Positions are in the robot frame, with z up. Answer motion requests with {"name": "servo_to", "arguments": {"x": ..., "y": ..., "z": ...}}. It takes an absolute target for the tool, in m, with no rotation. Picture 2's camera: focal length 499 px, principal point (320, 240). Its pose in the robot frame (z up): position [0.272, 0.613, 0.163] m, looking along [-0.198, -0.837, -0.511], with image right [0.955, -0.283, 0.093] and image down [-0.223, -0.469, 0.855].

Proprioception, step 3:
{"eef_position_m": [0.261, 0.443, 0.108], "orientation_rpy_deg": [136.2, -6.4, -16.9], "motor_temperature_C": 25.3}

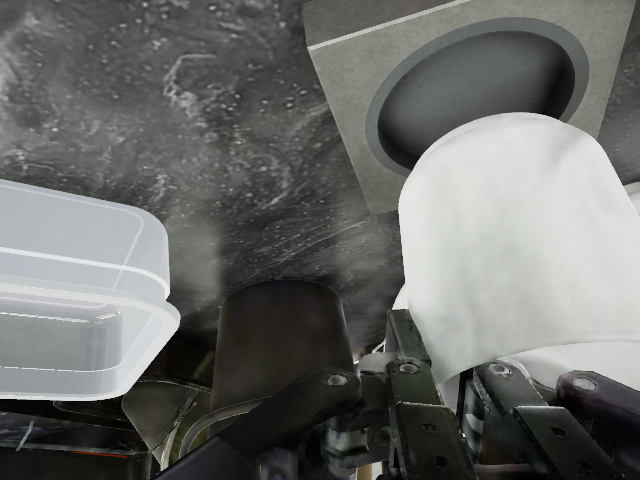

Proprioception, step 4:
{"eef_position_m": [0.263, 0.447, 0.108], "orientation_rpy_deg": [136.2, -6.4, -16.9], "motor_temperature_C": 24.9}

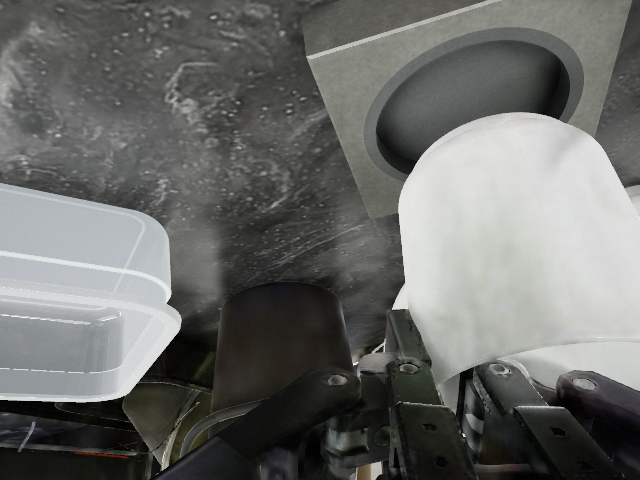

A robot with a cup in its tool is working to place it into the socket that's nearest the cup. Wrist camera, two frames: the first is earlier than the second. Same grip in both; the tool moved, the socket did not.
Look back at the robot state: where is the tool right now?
[0.263, 0.447, 0.108]
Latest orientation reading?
[136.2, -6.4, -16.9]
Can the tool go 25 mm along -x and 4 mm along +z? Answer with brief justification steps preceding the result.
Now at [0.263, 0.447, 0.108]
Move by [-0.025, 0.000, 0.004]
x: 0.263 - 0.025 = 0.238
y: 0.447 + 0.000 = 0.447
z: 0.108 + 0.004 = 0.112
Answer: {"name": "servo_to", "arguments": {"x": 0.238, "y": 0.447, "z": 0.112}}
